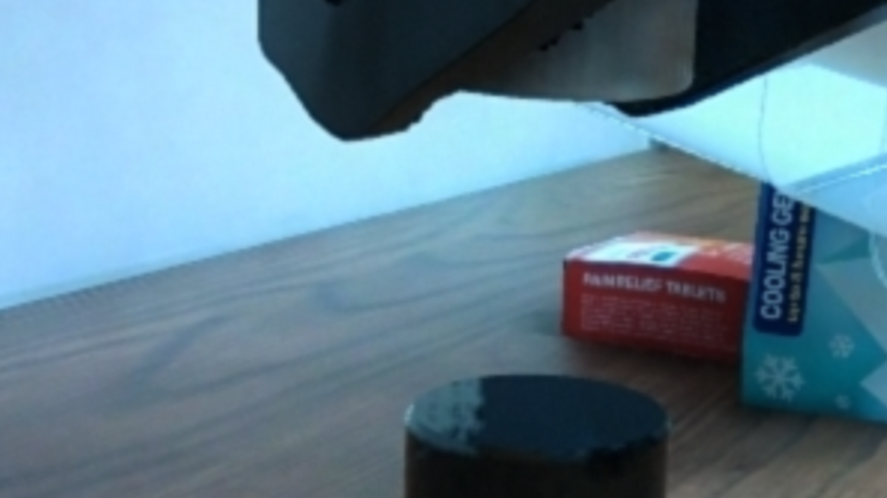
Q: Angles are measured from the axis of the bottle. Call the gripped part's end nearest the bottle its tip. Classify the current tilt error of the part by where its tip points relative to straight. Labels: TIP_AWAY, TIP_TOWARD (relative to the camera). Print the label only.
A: TIP_AWAY
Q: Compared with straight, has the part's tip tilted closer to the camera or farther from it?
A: Farther from the camera.
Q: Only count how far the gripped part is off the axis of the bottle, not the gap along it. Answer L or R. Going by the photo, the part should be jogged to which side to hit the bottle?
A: R
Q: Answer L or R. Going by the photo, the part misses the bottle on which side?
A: L
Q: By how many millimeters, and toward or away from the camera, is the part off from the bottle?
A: 6.0 mm away from the camera.
